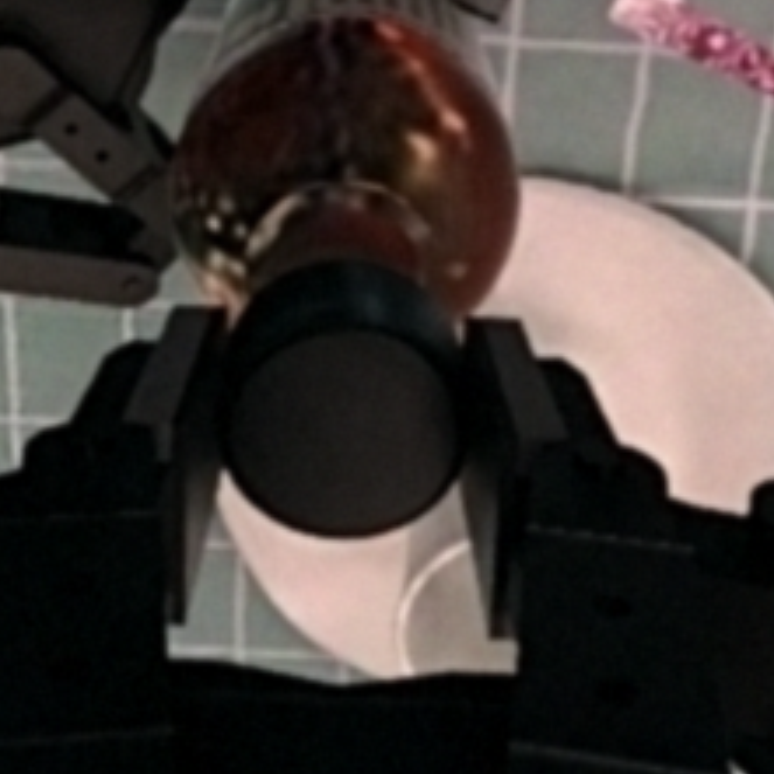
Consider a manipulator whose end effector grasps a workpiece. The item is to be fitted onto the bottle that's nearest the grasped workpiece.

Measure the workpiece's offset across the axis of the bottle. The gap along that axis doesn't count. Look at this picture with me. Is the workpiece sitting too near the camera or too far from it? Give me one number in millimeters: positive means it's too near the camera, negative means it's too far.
+4.9 mm

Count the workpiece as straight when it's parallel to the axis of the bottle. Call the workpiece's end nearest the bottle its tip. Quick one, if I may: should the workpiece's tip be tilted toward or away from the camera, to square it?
Toward

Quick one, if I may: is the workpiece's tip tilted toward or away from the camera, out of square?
Away
